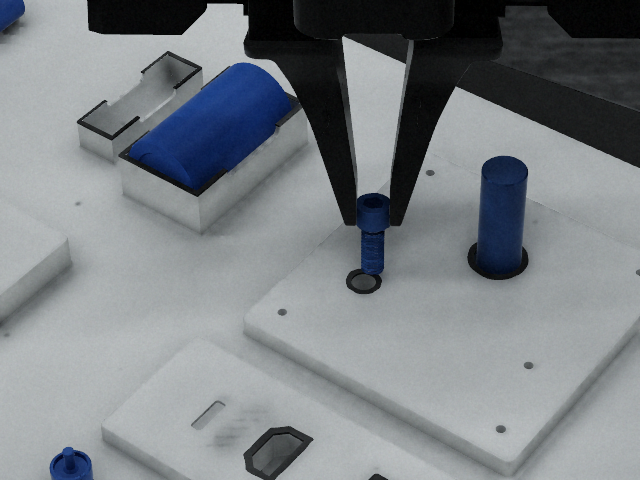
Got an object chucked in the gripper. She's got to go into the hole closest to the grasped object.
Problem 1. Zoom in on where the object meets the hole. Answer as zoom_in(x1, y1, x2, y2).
zoom_in(300, 170, 440, 310)
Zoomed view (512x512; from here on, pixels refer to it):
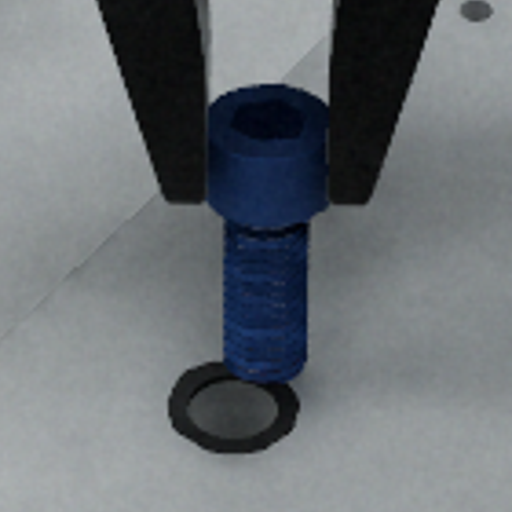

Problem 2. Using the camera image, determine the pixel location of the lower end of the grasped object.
[265, 362]

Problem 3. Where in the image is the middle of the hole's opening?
[233, 406]

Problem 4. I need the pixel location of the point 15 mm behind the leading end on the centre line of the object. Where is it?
[267, 236]

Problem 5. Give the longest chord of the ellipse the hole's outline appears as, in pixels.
91

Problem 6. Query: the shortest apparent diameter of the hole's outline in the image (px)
64

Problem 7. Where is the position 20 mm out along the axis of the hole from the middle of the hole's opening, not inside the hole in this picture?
[233, 256]

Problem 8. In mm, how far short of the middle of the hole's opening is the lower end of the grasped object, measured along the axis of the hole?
1.2 mm

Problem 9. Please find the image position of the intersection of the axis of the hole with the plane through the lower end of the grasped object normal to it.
[233, 397]

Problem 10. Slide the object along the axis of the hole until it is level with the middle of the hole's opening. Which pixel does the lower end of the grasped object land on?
[265, 371]

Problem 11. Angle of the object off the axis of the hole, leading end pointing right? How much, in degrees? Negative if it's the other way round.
-1

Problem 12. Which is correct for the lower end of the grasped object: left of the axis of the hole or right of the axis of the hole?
Right

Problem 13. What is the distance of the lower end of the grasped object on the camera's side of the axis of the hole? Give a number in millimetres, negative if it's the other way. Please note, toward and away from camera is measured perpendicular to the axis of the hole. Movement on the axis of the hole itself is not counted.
-4.8

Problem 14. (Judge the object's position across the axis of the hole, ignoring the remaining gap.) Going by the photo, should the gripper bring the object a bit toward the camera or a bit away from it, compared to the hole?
A bit toward the camera, 4.8 mm.

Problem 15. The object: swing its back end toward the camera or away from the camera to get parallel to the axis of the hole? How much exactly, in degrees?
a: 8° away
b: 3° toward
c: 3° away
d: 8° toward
d

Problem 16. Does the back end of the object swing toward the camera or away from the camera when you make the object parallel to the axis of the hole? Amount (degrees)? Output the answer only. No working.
8° toward
